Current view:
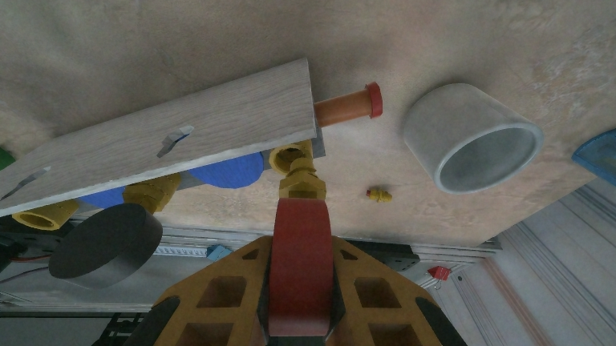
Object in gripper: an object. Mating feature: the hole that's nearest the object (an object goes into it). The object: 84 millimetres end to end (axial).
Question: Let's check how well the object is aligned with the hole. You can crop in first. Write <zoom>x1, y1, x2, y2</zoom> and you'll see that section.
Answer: <zoom>210, 130, 360, 280</zoom>
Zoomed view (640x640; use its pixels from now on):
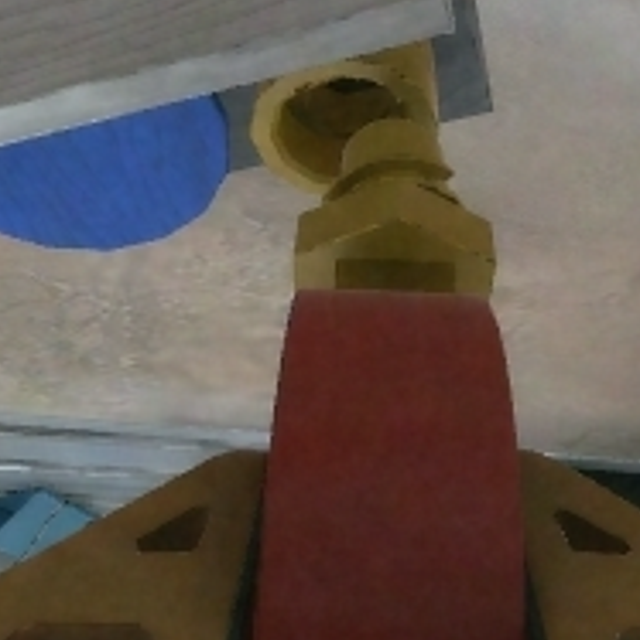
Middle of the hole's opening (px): (344, 134)
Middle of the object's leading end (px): (393, 153)
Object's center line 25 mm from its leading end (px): (392, 275)
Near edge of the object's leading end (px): (394, 113)
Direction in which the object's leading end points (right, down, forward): [-0.02, -0.65, 0.76]
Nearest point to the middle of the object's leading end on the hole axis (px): (343, 168)
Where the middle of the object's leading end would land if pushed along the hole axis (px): (392, 119)
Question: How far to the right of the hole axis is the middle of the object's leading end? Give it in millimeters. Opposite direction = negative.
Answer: +7
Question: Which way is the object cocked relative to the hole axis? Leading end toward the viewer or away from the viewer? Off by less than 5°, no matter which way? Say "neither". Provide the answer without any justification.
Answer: neither
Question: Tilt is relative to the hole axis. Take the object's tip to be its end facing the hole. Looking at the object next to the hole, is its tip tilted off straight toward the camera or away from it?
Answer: Its tip is tilted off away from the camera.
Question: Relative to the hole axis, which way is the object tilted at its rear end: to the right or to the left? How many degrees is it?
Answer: 1° left
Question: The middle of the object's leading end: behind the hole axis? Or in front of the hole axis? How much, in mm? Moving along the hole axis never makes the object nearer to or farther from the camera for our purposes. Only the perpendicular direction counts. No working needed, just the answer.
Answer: 3 mm in front
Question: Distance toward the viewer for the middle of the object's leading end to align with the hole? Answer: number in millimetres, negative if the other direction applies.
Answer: -3
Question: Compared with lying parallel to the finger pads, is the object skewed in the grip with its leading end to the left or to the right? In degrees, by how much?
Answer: 0°
